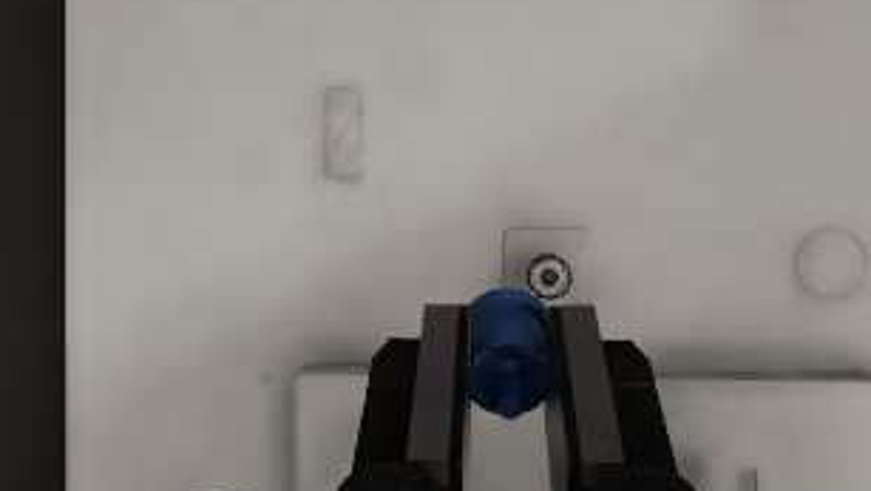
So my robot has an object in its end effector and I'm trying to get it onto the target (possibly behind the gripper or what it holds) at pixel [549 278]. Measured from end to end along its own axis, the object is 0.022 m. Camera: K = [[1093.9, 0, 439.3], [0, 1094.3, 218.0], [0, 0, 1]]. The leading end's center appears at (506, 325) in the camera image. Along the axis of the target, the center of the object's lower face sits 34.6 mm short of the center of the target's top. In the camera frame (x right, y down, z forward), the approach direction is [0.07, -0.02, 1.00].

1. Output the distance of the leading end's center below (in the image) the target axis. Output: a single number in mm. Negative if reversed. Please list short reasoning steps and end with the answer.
Leading end at (506, 325), target at (549, 278)
Gap along the axis ≈ 34.6 mm
Pushed straight on, it lands at (507, 304)
Its miss has a component of 26.5 px toward the bottom of the picture
Scale that way ≈ 5.27 px/mm
Offset = 26.5 / 5.27 = 5.0 mm
So: 5.0
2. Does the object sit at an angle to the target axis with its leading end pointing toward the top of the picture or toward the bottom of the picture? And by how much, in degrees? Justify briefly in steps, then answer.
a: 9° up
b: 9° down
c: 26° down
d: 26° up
Leading end at (506, 325)
20 mm back along its center line: (509, 400)
If it were straight, that would be at (505, 341)
The difference has a component of 61.5 px toward the bottom of the picture
At about 7.07 px/mm, that's 61.5 / 7.07 = 8.7 mm
Its back end leans asin(8.7 / 20) = 26° that way, so its leading end points toward the top of the picture
So: d
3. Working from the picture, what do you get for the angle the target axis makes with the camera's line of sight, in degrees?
4°
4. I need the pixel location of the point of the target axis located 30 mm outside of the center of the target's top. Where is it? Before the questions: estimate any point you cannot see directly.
(555, 291)
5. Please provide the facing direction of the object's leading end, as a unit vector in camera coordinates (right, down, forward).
[0.04, -0.45, 0.89]
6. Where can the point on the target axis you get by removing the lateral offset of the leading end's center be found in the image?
(557, 293)
